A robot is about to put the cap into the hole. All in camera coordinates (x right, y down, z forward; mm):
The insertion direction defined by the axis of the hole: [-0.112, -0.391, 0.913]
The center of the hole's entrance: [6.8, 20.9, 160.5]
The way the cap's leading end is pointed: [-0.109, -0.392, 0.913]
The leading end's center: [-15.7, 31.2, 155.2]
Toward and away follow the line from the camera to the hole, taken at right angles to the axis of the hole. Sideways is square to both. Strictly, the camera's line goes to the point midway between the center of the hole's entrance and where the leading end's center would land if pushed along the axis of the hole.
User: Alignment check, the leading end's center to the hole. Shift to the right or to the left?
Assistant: right

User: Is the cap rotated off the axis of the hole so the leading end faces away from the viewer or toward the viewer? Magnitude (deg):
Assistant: 0.1° toward

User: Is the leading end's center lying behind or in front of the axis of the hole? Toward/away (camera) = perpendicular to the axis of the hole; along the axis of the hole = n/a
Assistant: behind
